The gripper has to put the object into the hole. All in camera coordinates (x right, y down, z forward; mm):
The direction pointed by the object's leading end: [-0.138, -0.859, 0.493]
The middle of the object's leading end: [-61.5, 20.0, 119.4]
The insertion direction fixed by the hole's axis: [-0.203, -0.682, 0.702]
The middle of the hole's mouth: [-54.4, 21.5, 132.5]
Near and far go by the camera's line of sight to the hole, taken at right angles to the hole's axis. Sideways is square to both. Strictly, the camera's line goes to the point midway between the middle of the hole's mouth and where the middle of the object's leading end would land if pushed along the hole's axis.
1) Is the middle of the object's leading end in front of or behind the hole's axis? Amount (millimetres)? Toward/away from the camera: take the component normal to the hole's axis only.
6.3 mm in front
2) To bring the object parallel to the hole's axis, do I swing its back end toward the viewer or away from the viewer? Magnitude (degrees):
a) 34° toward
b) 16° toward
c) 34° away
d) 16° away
b
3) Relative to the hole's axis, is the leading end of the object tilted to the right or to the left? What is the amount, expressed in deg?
3° left
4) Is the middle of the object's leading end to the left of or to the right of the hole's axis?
left
